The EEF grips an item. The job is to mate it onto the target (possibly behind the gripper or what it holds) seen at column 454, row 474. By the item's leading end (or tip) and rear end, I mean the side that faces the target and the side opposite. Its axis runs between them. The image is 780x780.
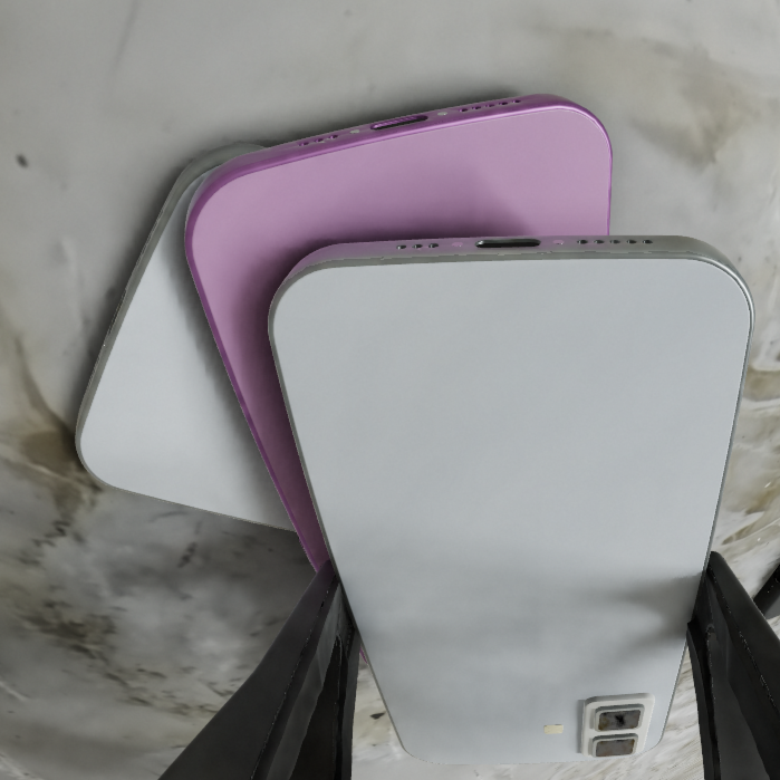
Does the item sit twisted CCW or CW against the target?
It sits twisted 2.7° CW.
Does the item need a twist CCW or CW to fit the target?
It needs a 2.7° twist CCW.
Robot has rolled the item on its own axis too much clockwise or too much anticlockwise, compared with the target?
clockwise
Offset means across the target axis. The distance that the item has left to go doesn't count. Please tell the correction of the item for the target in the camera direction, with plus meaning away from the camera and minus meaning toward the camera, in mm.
-13.4 mm
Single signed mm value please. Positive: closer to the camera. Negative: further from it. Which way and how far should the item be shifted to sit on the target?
13.4
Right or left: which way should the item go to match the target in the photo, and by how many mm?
Left, 1.5 mm
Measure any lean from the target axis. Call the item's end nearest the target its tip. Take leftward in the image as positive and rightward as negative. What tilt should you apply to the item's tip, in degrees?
21.0°
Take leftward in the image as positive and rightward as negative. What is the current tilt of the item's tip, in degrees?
-21.0°
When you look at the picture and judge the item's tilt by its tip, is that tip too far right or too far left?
The tip is too far right.
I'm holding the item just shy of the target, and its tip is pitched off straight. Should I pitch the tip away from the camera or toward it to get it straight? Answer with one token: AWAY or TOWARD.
TOWARD
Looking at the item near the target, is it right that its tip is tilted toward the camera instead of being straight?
No
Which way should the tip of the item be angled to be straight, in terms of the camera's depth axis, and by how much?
Toward the camera, 13.5°
